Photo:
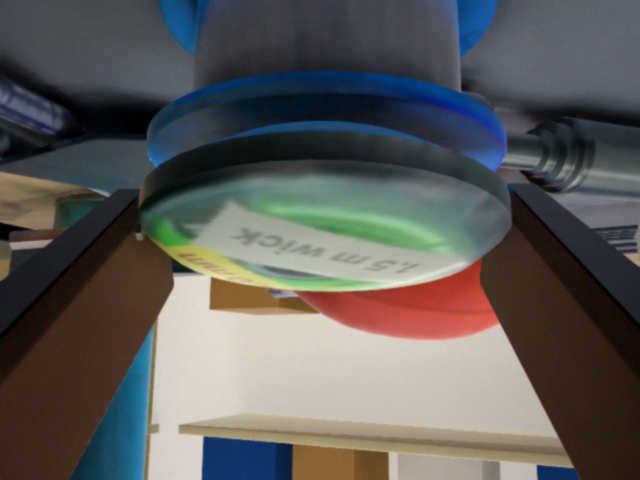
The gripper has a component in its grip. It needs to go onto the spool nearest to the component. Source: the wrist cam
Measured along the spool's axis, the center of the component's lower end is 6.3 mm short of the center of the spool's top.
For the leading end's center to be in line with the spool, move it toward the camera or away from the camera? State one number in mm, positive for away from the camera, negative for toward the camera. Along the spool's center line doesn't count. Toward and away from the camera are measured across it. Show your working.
Leading end at (324, 182), spool at (326, 169)
Gap along the axis ≈ 6.3 mm
Pushed straight on, it lands at (324, 139)
Its miss has a component of 29.6 px toward the camera
Scale that way ≈ 2.23 px/mm
Offset = 29.6 / 2.23 = 13.3 mm
Final answer: 13.3
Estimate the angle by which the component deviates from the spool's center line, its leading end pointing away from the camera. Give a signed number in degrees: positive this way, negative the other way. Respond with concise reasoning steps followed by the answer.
Leading end at (324, 182)
10 mm back along its center line: (323, 251)
If it were straight, that would be at (324, 253)
The difference has a component of 1.4 px toward the camera
At about 1.27 px/mm, that's 1.4 / 1.27 = 1.1 mm
Its rear end leans asin(1.1 / 10) = 6° that way, so its leading end points away from the camera
Final answer: 6
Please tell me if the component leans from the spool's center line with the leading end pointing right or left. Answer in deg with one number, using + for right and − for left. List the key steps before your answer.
Leading end at (324, 182)
10 mm back along its center line: (323, 251)
If it were straight, that would be at (324, 253)
The difference has a component of 0.5 px left
At about 7.43 px/mm, that's 0.5 / 7.43 = 0.1 mm
Its rear end leans asin(0.1 / 10) = 1° that way, so its leading end points right
Final answer: 1
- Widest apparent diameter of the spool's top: 361 px
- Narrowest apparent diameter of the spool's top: 119 px
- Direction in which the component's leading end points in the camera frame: [0.02, -0.95, 0.30]
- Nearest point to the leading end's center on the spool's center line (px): (325, 206)
